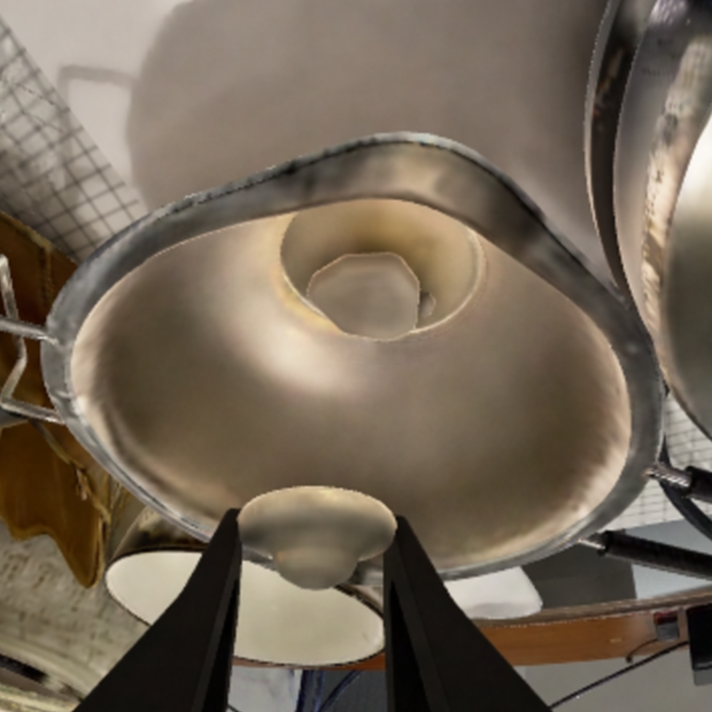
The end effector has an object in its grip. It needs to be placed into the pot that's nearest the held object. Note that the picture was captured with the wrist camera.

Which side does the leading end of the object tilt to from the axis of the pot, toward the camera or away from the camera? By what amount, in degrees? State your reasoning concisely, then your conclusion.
Leading end at [316, 515]
10 mm back along its center line: [315, 556]
If it were straight, that would be at [309, 554]
The difference has a component of 1.8 px away from the camera
At about 1.9 px/mm, that's 1.8 / 1.9 = 0.9 mm
Its rear end leans asin(0.9 / 10) = 5° that way, so its leading end points toward the camera
So: toward, 5°
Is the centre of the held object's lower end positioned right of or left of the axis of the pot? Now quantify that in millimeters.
left, 4.3 mm
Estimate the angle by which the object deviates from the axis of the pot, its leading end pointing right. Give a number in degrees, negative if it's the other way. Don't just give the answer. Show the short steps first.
Leading end at [316, 515]
10 mm back along its center line: [315, 556]
If it were straight, that would be at [309, 554]
The difference has a component of 6.8 px right
At about 4.55 px/mm, that's 6.8 / 4.55 = 1.5 mm
Its rear end leans asin(1.5 / 10) = 9° that way, so its leading end points left
So: -9
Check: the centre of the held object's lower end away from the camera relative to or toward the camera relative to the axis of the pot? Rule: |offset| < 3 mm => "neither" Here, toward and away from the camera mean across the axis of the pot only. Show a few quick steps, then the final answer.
Leading end at [316, 515], pot at [349, 450]
Gap along the axis ≈ 3.9 mm
Pushed straight in, it lands at [319, 501]
Its miss has a component of 54.8 px away from the camera
Scale that way ≈ 2.44 px/mm
Offset = 54.8 / 2.44 = 22.5 mm
So: away
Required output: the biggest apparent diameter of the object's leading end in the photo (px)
152 px
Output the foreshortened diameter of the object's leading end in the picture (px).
59 px
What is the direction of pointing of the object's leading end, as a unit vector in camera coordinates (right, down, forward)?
[0.04, -0.82, 0.57]
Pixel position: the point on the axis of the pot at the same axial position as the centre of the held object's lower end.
[346, 466]
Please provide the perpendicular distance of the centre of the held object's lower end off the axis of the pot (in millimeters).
22.8 mm
